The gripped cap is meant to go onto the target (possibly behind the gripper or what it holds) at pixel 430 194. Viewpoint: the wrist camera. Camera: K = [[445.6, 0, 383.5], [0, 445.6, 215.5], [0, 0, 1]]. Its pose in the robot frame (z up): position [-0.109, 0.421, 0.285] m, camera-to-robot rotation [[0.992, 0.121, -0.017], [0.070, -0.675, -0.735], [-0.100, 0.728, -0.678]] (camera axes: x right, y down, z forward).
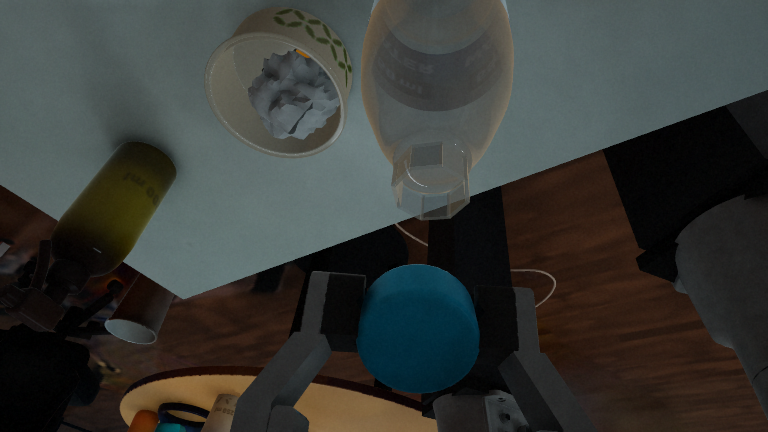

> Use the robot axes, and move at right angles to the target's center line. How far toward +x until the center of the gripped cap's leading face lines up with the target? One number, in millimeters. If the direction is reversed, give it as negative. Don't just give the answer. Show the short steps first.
Move to the right ≈ 2.1 mm, along [0.99, 0.11, 0.00]
Move away from the viewer ≈ -10.1 mm, along [0.11, -0.99, 0.00]
x: 2.1 × 0.99 + -10.1 × 0.11 = 1.0 mm
So: 1.0
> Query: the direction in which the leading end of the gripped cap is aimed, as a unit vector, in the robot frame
[0.00, -0.44, -0.90]
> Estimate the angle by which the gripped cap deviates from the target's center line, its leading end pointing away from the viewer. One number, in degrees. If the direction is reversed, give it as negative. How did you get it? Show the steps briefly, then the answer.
If it were straight, the gripped cap would be seen about 59° from end-on
It's seen about 33° from end-on
Its tail end leans 59 - 33 = 26° toward the viewer, so its leading end points away from the viewer
So: 26
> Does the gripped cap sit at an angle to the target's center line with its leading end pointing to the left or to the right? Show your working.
Leading end at (417, 312)
10 mm back along its center line: (417, 333)
If it were straight, that would be at (415, 345)
The difference has a component of 1.6 px to the right
At about 3.86 px/mm, that's 1.6 / 3.86 = 0.4 mm
Its tail end leans asin(0.4 / 10) = 2° that way, so its leading end points to the left
So: Left
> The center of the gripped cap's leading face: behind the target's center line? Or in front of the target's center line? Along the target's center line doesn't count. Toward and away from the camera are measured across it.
Behind
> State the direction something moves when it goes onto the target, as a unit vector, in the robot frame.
[0.00, 0.00, -1.00]
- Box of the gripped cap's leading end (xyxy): [362, 262, 473, 357]
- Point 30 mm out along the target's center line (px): (427, 270)
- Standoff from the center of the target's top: 37.0 mm
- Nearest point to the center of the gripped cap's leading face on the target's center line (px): (426, 292)
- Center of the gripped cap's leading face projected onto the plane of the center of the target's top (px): (422, 215)
